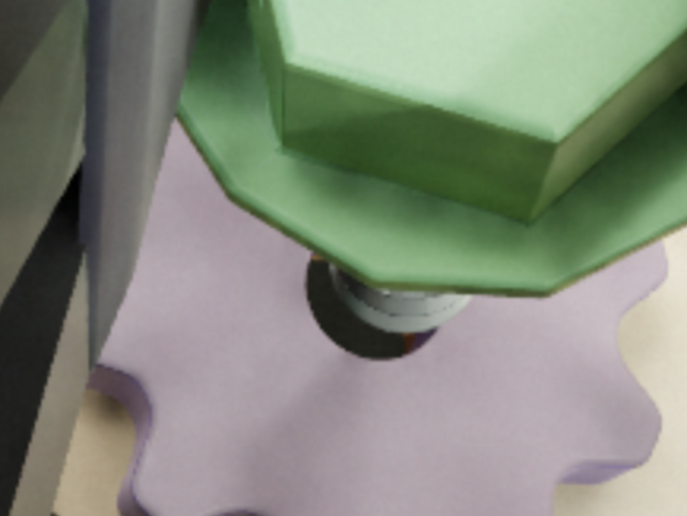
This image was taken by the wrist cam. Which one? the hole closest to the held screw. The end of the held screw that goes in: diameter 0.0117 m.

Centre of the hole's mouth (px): (376, 287)
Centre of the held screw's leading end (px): (397, 266)
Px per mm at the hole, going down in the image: 11.8
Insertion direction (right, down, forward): [-0.20, 0.40, 0.89]
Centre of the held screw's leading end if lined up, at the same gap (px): (402, 261)
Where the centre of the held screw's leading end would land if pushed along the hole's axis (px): (371, 292)

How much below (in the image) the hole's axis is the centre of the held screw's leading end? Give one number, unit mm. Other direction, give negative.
0.4

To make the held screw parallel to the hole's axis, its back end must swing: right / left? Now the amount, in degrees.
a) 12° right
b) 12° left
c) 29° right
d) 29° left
a

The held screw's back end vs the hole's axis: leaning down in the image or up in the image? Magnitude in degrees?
Up, 3°

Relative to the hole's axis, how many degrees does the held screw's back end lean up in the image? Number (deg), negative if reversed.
3
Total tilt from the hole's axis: 12°
